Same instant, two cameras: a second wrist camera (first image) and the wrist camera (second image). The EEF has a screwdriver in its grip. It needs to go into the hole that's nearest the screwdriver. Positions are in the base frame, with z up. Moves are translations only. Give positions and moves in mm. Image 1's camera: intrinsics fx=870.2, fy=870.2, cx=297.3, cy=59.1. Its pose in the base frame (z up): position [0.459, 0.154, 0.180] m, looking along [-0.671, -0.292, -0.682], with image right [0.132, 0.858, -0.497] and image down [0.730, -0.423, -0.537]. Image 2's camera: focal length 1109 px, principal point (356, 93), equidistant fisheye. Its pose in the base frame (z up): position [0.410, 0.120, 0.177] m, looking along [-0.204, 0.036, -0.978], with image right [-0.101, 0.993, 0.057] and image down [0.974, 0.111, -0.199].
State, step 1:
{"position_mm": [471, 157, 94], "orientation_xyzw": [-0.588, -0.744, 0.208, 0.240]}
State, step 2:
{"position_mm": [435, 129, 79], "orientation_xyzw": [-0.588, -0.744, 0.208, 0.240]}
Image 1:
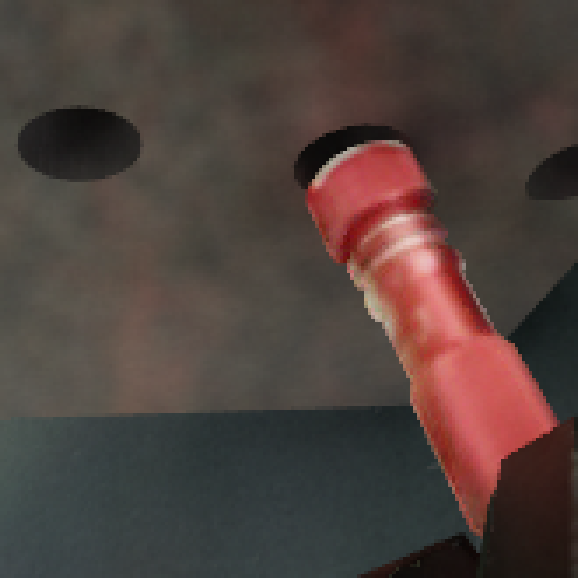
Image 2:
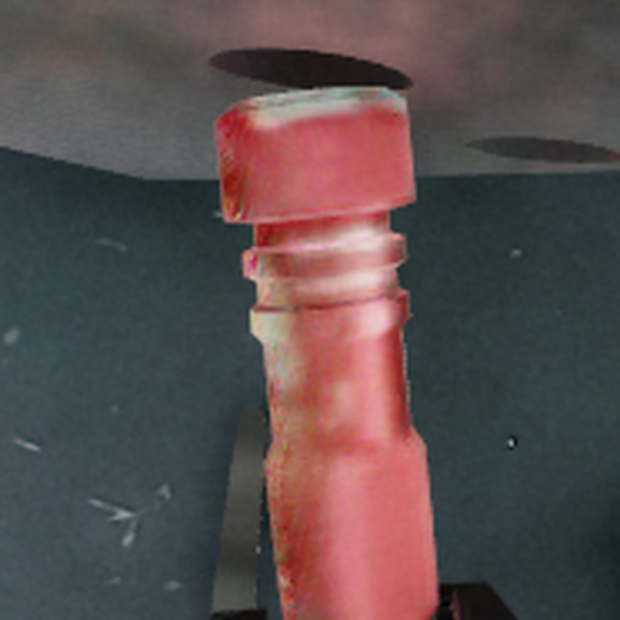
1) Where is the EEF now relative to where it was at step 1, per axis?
[-36, -28, -15]
